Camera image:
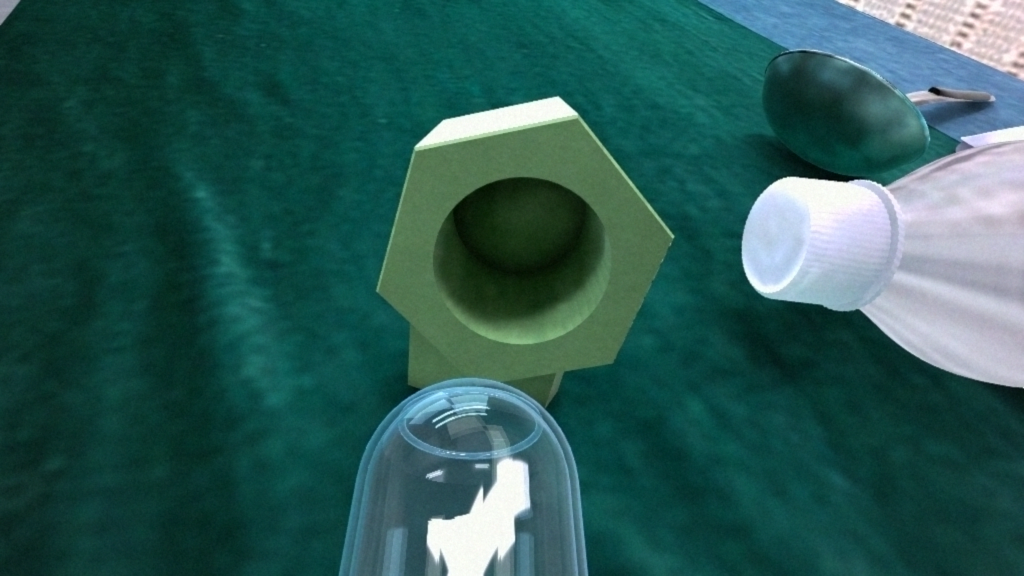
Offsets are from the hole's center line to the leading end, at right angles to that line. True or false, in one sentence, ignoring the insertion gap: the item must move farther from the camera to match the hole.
False, it must not move farther from the camera.
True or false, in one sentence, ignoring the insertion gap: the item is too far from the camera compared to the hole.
True, it is too far from the camera.
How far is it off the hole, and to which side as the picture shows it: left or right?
4.9 mm to the left
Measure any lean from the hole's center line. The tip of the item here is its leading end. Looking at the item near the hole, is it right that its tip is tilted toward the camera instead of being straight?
Yes
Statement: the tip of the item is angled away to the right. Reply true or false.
false
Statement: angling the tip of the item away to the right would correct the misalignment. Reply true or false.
true
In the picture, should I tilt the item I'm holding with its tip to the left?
No
